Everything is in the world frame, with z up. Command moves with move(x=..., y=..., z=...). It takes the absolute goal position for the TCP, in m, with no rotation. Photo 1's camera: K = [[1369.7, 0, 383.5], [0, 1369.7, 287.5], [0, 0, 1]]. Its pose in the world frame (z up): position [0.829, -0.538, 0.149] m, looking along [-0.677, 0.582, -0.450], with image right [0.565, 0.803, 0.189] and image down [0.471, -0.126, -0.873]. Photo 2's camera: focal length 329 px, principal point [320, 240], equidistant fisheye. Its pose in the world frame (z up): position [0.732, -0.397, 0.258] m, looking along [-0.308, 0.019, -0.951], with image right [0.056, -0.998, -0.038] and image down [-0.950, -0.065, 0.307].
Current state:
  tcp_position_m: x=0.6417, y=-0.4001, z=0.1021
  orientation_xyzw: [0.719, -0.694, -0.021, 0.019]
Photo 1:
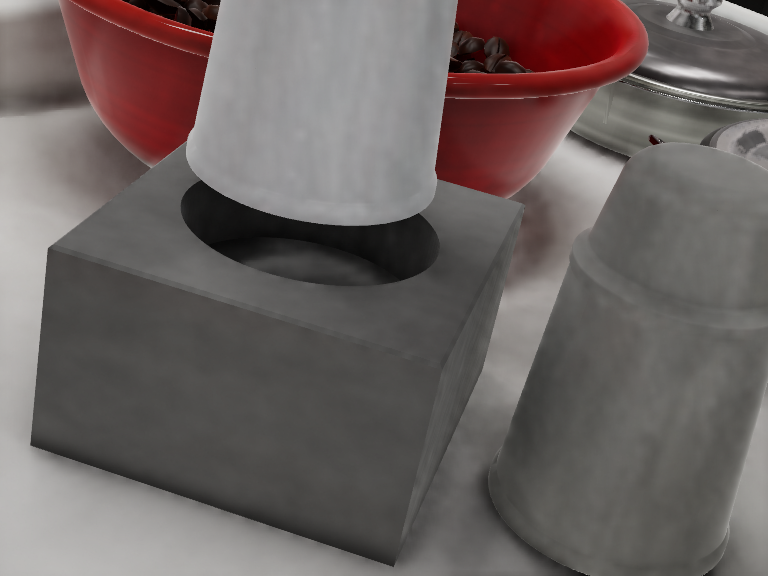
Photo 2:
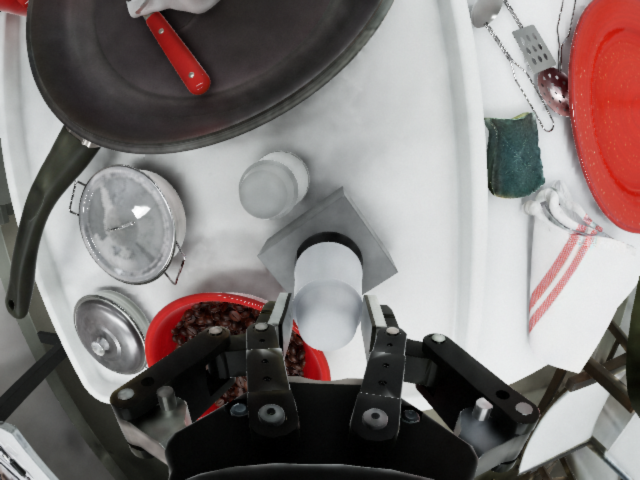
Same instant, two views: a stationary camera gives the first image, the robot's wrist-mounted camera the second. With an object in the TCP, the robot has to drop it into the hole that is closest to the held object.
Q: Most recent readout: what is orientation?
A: [0.719, -0.694, -0.021, 0.019]
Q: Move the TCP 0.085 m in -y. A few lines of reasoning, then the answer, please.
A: Now at x=0.6417, y=-0.4001, z=0.1021
Move by x=0.0000, y=-0.0850, z=0.0000
x: 0.6417 + 0.0000 = 0.6417
y: -0.4001 - 0.0850 = -0.4851
z: 0.1021 + 0.0000 = 0.1021
Answer: move(x=0.6417, y=-0.4851, z=0.1021)
